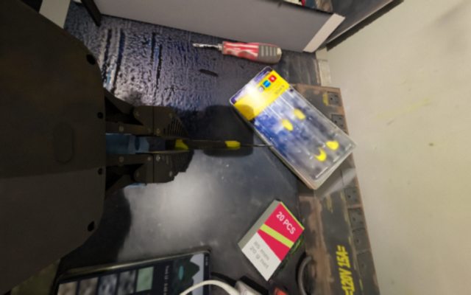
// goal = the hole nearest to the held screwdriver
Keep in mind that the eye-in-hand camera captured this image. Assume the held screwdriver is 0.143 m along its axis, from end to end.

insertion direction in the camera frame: [-0.97, 0.00, -0.25]
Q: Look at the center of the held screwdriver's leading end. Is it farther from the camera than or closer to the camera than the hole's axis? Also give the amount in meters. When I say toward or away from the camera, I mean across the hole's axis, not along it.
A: Hard to tell from this view: probably between 0.0030 m closer and 0.0110 m farther. I'd look again from closer, or from another side.
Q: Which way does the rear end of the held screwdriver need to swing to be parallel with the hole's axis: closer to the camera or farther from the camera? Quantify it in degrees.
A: farther, 7°
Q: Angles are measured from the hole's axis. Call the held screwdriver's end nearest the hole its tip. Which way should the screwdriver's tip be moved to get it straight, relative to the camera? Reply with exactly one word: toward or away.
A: toward
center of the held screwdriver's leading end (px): (166, 145)
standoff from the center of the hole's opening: 0.0322 m
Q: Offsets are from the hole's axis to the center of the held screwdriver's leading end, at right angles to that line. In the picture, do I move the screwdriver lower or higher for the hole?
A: Move it higher in the picture.
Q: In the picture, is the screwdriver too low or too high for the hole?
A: It's too low in the picture.
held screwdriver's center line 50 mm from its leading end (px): (206, 145)
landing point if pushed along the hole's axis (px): (138, 144)
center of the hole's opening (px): (137, 143)
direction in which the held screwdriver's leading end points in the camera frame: [-0.99, -0.01, -0.14]
